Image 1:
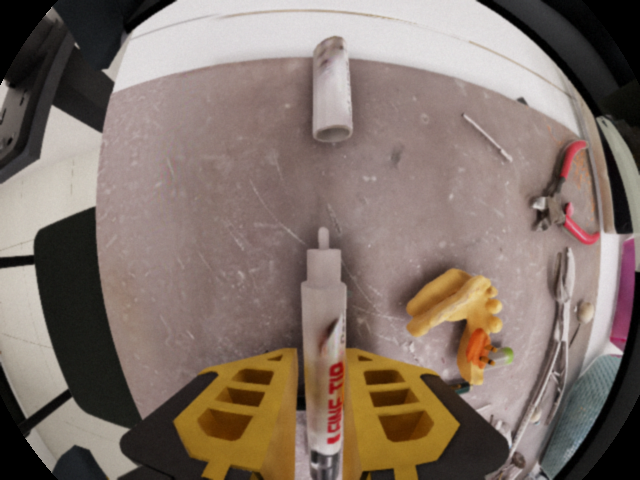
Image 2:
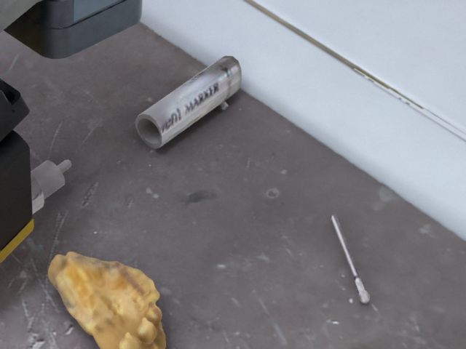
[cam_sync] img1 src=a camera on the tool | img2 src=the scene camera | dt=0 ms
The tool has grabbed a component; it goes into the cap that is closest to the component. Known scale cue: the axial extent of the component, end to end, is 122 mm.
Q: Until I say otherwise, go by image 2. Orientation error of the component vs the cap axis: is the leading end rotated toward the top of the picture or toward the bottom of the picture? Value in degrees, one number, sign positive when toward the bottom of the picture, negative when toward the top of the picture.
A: -1
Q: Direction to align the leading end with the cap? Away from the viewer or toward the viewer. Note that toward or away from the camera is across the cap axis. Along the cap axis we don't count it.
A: away
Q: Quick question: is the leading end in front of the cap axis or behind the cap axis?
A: in front
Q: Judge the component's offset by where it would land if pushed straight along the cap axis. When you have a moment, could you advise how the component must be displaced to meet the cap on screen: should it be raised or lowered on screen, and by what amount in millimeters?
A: Lowered, 7.3 mm
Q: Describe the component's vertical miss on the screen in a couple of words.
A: Too far up
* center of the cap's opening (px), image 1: (332, 134)
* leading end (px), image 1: (323, 226)
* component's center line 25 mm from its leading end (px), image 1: (324, 301)
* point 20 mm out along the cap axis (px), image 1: (333, 185)
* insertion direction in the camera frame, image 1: [0.00, -1.00, -0.02]
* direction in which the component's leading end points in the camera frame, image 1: [-0.01, -1.00, -0.03]
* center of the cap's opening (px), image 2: (148, 131)
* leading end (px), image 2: (70, 161)
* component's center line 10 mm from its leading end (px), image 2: (49, 176)
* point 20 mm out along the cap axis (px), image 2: (109, 158)
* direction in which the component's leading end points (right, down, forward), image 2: [0.69, -0.54, 0.49]
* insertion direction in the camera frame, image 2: [0.70, -0.52, 0.49]
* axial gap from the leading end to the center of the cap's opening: 35.3 mm
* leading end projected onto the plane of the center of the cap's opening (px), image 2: (141, 112)
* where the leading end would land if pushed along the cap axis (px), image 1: (323, 126)
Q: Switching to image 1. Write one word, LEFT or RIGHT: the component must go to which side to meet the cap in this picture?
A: RIGHT
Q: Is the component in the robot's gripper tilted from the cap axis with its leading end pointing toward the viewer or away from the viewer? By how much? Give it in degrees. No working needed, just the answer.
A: 1° toward
